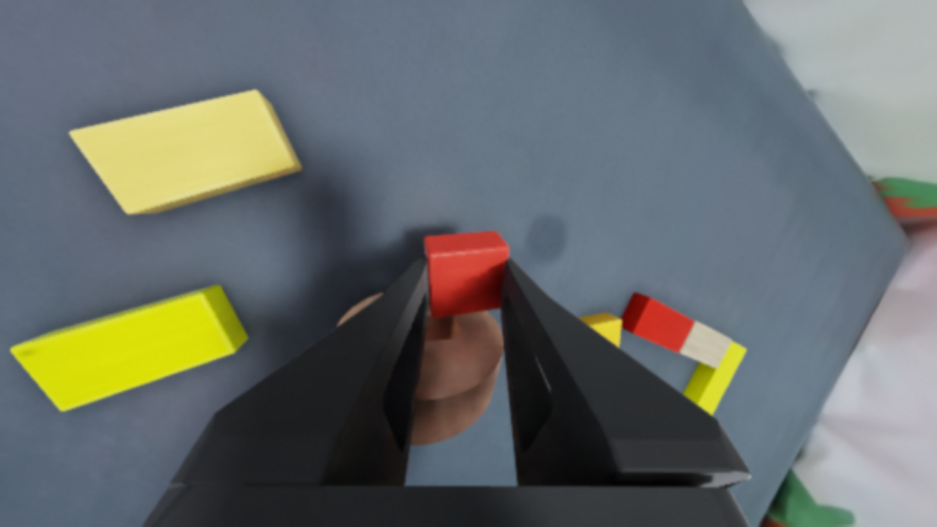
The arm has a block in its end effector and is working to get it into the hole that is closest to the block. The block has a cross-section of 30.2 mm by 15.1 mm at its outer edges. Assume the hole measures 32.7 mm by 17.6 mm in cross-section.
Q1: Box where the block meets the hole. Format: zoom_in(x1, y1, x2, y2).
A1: zoom_in(270, 100, 550, 380)
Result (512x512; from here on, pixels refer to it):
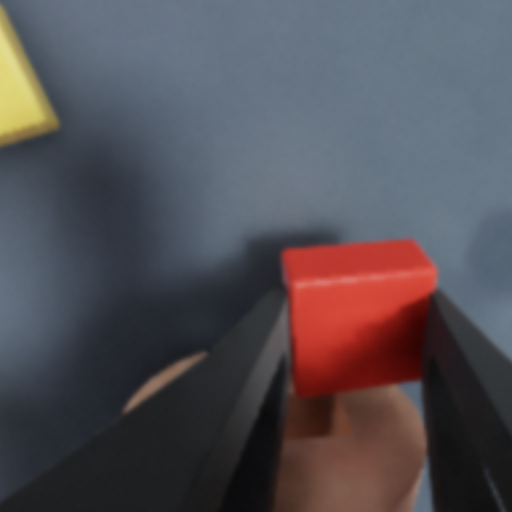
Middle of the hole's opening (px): (280, 416)
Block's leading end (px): (354, 370)
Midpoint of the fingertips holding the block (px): (358, 307)
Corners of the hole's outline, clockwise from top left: (209, 399), (336, 390), (354, 433), (212, 447)
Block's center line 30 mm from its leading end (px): (358, 258)
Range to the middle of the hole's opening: 12.6 cm
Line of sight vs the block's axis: 50°
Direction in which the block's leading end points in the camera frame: [-0.03, 0.85, 0.53]
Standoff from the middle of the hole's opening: 14.1 mm
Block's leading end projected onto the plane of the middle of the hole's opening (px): (347, 417)
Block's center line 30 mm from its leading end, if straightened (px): (372, 252)

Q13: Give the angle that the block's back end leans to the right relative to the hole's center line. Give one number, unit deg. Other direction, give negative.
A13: -6

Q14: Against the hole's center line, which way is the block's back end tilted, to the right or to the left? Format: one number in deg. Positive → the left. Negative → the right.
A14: 6

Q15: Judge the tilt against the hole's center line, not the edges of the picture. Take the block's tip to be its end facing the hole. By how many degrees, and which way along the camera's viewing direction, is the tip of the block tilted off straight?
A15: 7° away from the camera

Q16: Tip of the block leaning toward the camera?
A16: No

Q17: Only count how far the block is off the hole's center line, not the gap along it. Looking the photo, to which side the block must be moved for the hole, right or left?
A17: Left

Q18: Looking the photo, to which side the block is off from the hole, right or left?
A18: Right

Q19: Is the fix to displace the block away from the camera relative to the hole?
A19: No

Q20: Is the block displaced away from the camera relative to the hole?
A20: Yes

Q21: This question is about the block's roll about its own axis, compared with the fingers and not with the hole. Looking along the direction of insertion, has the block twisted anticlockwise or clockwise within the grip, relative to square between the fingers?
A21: anticlockwise

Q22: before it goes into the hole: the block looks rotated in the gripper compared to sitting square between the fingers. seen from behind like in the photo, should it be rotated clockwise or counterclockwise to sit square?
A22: clockwise

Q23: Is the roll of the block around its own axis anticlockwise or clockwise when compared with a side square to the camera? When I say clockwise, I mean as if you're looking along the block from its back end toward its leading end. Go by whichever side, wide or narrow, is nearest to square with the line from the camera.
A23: Anticlockwise
